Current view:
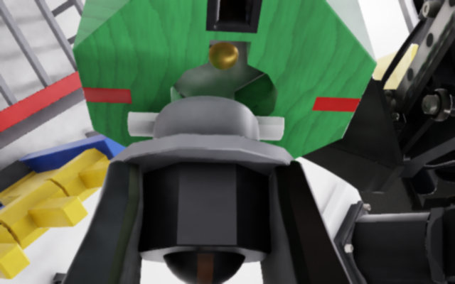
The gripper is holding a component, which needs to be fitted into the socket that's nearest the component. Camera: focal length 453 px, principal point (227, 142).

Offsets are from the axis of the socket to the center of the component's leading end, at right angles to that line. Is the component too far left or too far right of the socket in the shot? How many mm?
Left, 4.2 mm

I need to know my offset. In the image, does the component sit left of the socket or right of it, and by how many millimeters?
Left of it, 4.2 mm

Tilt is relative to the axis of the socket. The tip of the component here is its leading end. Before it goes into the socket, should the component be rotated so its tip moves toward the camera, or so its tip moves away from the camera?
It should be rotated so its tip moves away from the camera.
